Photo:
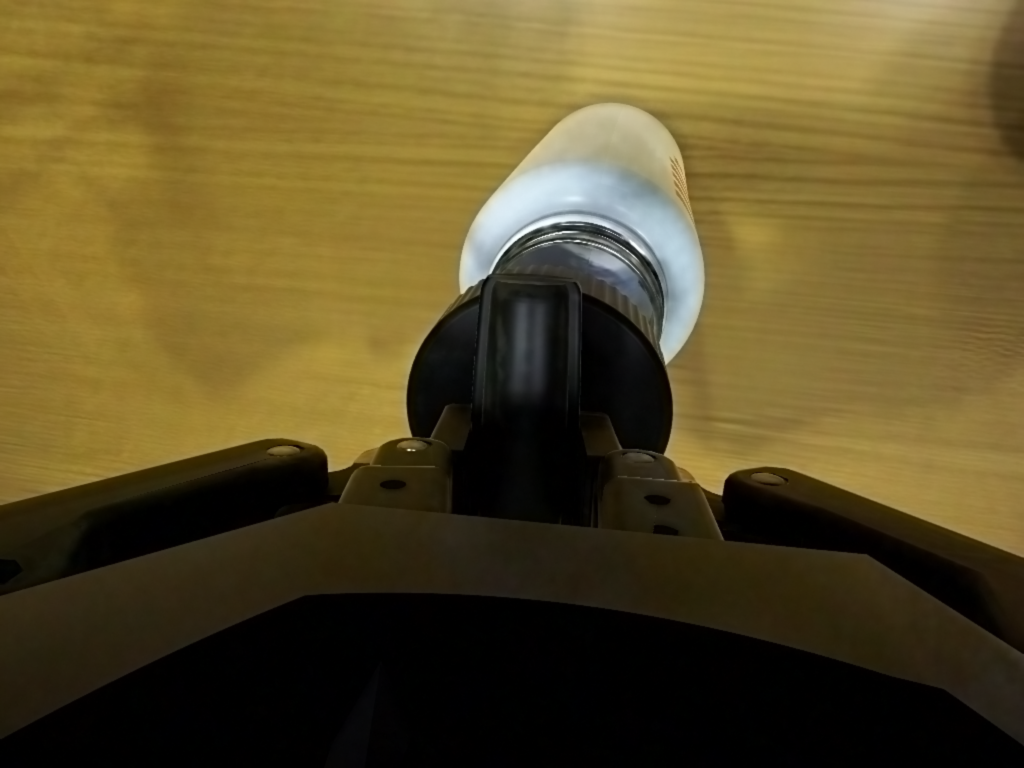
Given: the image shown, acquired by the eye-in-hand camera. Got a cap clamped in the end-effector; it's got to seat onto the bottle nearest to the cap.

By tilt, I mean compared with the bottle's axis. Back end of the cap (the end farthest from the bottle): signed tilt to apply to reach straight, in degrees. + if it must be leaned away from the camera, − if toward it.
5°
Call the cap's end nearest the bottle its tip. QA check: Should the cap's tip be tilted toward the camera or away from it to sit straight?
The tip should be tilted 5° toward the camera.
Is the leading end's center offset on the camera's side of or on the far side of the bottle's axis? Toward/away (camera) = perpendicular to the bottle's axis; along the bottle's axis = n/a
Far side
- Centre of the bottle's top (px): (568, 326)
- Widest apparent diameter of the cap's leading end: 240 px
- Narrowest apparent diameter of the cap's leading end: 221 px
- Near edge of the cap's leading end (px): (576, 268)
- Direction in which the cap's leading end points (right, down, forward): [0.11, -0.38, 0.92]
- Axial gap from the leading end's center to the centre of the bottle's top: 36.4 mm
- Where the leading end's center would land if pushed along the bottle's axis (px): (558, 332)
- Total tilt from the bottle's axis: 6°
